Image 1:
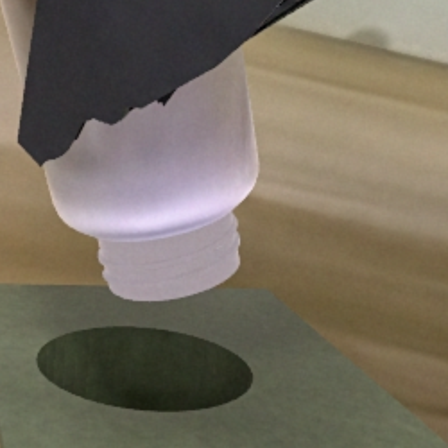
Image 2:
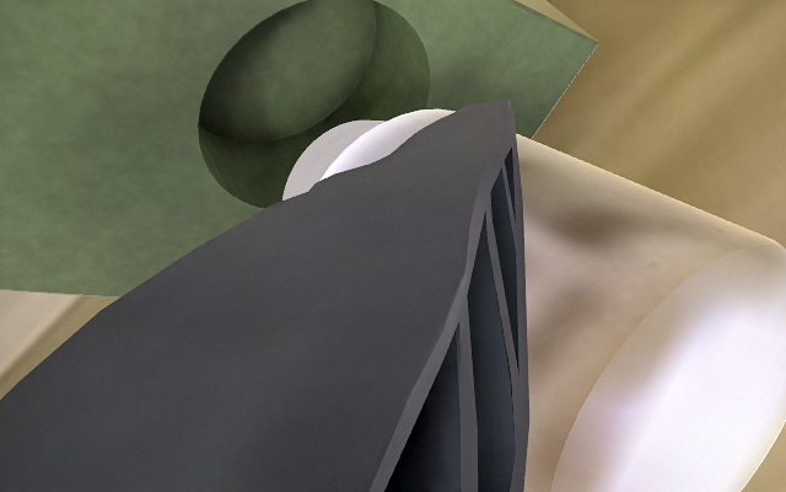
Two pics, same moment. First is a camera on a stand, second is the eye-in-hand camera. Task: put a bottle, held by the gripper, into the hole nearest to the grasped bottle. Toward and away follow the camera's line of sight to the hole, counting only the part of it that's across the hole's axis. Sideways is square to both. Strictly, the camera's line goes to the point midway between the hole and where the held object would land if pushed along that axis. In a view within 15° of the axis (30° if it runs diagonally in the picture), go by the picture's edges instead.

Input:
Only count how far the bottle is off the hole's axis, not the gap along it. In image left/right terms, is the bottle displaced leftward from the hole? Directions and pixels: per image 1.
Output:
No
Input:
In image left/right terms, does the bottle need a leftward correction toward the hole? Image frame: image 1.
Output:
Yes
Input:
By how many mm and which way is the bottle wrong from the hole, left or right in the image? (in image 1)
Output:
3.1 mm right
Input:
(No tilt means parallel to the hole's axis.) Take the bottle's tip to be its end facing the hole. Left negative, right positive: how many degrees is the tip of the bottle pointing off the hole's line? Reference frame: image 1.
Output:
16°
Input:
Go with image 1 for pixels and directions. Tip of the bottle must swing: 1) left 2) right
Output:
1
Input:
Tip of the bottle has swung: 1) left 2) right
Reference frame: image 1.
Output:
2
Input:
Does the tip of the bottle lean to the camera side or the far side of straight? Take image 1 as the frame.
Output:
It leans to the far side, by 7°.
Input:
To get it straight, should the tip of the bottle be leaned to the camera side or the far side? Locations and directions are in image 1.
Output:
Lean it 7° to the camera side.
